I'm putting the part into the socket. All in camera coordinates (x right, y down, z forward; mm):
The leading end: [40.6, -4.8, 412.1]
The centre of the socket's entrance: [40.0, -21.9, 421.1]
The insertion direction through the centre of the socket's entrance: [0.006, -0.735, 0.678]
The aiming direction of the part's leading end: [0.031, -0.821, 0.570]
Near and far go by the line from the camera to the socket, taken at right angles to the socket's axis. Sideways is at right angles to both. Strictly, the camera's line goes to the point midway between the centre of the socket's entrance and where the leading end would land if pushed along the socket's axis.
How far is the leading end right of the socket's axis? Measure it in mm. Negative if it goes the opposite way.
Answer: 0
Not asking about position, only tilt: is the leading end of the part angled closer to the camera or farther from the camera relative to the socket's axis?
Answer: closer
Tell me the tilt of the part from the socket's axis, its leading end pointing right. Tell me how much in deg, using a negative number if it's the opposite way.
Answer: 2
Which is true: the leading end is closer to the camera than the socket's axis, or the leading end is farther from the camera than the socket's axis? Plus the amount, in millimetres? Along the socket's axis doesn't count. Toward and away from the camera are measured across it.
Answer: 5 mm farther
